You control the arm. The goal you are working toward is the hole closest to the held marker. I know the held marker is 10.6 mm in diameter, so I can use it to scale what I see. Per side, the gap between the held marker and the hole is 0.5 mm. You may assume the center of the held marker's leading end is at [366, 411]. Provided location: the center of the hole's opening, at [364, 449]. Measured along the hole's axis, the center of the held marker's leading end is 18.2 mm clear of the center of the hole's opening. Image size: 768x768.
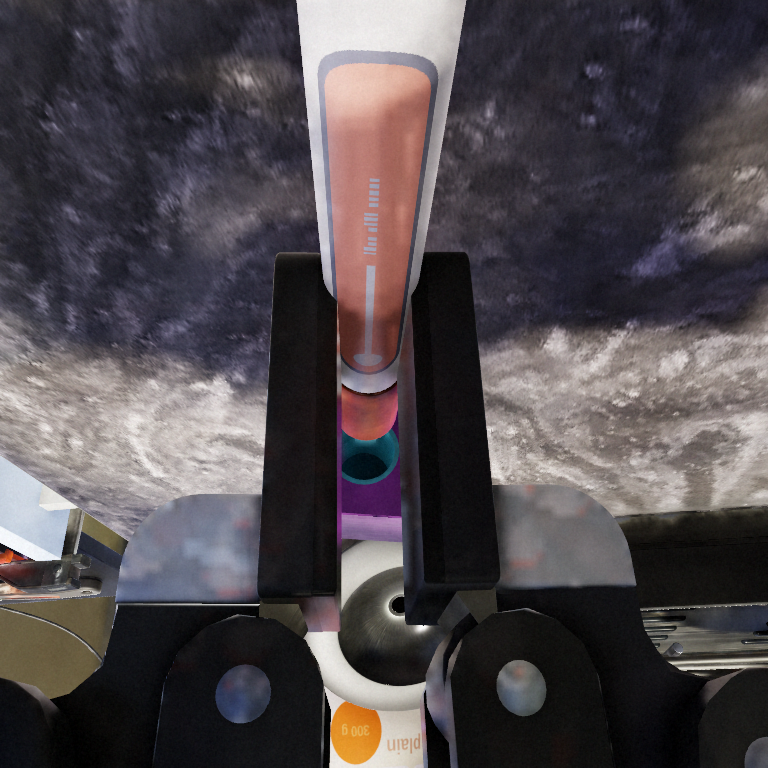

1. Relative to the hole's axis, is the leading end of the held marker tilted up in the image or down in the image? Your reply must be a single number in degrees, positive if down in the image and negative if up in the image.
1
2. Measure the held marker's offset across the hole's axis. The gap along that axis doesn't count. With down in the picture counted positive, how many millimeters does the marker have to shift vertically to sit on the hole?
2.0 mm
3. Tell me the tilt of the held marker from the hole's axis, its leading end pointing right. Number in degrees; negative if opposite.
0
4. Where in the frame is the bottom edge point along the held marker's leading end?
[366, 441]
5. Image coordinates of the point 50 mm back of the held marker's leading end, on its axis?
[371, 261]
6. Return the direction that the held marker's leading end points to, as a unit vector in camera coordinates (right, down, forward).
[-0.03, 0.34, 0.94]
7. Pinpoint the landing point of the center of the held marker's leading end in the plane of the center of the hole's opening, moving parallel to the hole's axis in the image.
[365, 439]
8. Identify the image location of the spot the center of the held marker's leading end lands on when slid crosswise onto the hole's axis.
[364, 423]
